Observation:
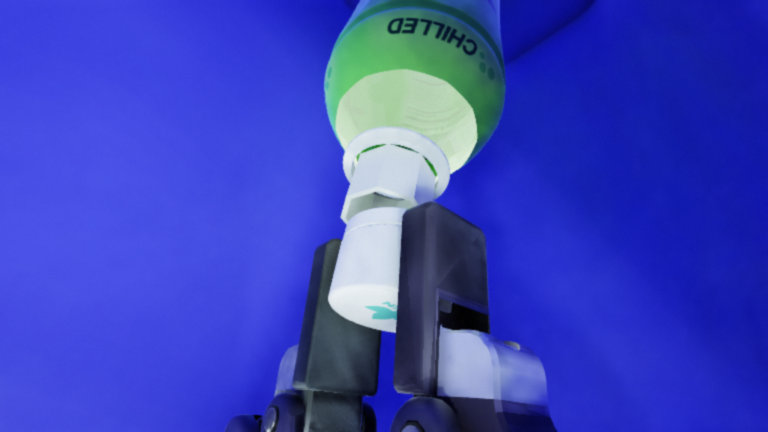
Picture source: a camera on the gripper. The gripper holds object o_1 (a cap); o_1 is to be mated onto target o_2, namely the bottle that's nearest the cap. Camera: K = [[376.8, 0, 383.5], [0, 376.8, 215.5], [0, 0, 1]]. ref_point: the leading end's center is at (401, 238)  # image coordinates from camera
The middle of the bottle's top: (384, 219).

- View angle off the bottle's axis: 51°
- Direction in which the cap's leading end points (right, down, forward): [0.17, -0.82, 0.54]
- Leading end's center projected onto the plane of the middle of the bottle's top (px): (403, 226)

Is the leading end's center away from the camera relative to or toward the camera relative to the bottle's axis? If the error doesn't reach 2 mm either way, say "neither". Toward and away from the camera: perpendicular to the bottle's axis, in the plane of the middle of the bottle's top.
neither

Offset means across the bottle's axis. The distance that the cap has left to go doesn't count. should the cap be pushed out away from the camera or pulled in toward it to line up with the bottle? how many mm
pulled in toward the camera, 1 mm

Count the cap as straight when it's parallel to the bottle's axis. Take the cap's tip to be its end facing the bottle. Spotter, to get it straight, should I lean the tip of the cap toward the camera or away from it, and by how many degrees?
Away from the camera, 7°
